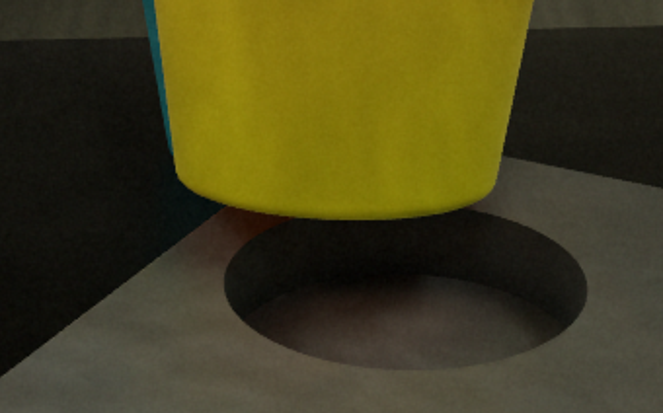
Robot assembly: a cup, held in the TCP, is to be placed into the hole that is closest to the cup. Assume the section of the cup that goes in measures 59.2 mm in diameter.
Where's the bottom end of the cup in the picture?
(335, 182)
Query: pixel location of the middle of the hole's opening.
(405, 279)
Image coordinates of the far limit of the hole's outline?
(404, 202)
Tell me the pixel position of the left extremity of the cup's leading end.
(175, 175)
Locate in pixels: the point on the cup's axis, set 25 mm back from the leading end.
(341, 37)
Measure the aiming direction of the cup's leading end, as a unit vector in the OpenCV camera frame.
[-0.03, 0.95, 0.30]
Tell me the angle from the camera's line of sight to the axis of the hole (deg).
63.0 degrees
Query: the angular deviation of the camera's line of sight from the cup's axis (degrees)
76.5 degrees
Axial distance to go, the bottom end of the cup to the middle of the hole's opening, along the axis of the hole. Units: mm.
5.9 mm
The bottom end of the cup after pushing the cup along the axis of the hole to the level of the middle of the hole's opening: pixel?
(335, 213)
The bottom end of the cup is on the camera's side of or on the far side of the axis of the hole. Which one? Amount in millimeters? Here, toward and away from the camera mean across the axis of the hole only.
far side, 25.0 mm
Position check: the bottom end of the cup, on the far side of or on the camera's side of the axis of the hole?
far side
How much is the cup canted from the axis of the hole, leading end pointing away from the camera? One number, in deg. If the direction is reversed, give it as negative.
-10.7
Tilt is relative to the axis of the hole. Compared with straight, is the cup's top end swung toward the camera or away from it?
The top end is swung away from the camera.
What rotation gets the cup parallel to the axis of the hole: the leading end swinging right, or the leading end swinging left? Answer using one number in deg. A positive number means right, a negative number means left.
1.3
